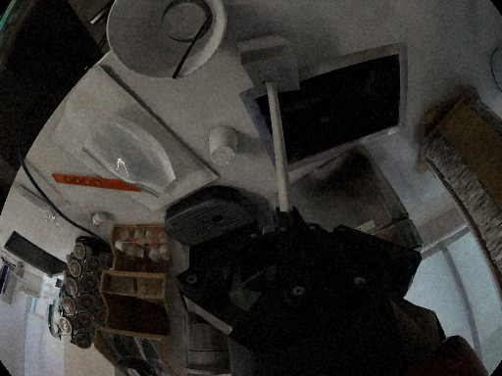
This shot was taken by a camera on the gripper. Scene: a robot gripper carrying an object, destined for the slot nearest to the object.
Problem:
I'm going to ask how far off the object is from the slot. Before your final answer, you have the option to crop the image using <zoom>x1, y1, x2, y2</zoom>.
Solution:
<zoom>210, 40, 310, 140</zoom>
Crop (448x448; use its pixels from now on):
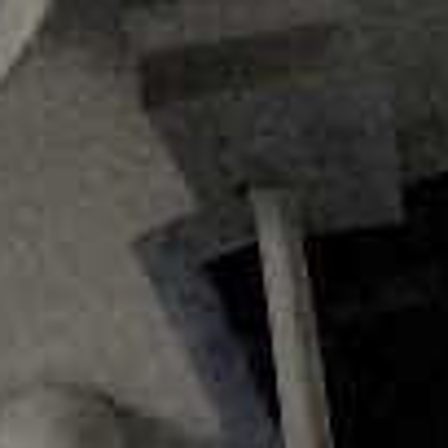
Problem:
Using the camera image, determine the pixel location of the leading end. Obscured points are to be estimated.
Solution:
(272, 189)
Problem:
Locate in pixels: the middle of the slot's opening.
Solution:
(247, 190)
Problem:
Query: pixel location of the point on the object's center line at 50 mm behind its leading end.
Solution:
(295, 337)
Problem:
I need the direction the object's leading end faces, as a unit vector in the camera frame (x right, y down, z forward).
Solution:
[-0.04, -0.93, 0.35]
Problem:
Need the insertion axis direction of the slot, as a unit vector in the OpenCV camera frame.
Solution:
[-0.07, -1.00, 0.01]
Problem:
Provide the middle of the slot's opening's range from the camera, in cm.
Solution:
24.6 cm
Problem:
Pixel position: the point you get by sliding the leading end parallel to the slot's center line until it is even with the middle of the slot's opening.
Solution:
(271, 181)
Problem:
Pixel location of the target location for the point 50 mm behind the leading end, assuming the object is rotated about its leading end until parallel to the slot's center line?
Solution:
(293, 375)
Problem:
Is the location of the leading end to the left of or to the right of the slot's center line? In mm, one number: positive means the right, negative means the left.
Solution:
6.4
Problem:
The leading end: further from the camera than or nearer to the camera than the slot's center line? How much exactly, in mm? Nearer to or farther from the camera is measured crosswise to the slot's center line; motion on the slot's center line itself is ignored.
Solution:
Unclear from this view: somewhere between 5.0 mm nearer and 5.0 mm further. I'd look again from closer, or from another side.
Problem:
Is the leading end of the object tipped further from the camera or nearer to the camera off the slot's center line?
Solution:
Further
